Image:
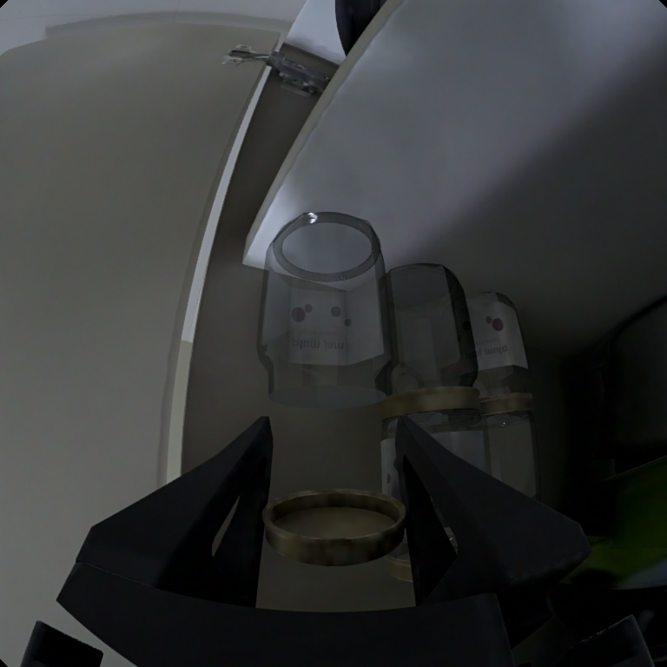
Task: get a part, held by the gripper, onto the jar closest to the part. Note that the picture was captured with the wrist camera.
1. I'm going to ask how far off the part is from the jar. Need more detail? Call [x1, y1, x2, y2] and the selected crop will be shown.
[220, 360, 500, 640]
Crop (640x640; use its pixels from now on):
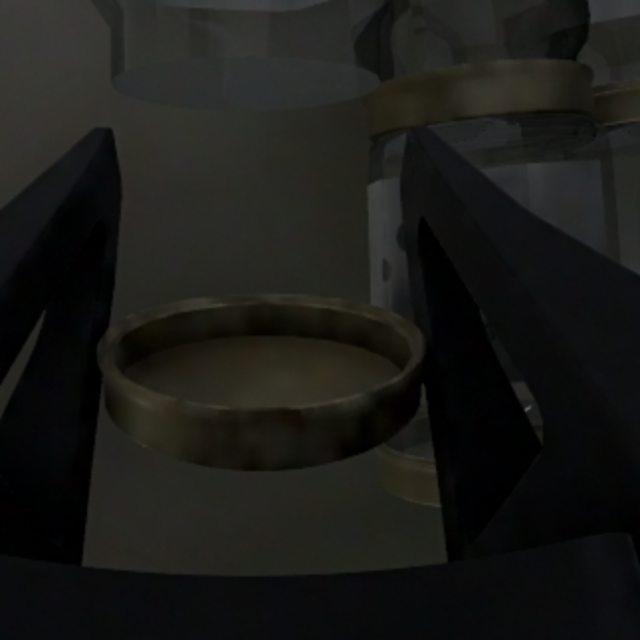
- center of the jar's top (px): (245, 89)
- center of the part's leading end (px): (262, 340)
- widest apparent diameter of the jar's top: 270 px
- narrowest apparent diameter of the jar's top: 54 px
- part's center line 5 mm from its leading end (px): (262, 370)
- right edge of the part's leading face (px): (424, 331)
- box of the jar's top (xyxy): [110, 57, 381, 111]
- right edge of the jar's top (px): (380, 86)
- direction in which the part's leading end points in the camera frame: [-0.01, -0.98, 0.18]
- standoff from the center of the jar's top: 38.2 mm
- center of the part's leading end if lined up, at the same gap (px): (247, 340)
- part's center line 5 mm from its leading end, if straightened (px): (262, 372)
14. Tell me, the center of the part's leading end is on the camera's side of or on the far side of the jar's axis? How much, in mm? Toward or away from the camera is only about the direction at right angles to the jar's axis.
far side, 0.4 mm
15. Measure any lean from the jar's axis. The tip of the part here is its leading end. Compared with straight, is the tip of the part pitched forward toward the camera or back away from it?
The tip is pitched forward toward the camera.
